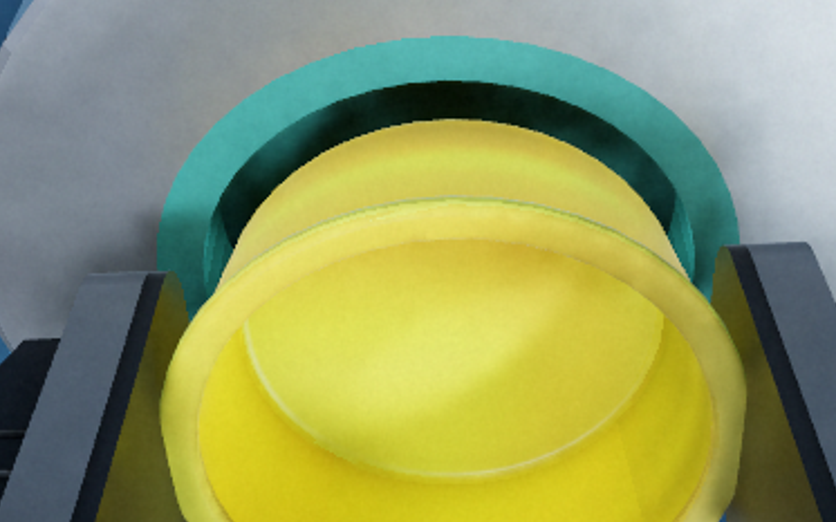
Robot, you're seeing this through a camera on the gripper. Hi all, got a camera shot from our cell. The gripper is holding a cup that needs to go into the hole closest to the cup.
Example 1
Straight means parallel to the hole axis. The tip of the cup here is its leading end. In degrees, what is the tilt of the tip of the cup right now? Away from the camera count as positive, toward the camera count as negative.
+7°

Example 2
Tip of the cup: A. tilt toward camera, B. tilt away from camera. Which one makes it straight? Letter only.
A

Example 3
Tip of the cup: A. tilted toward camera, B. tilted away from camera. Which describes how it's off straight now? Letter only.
B
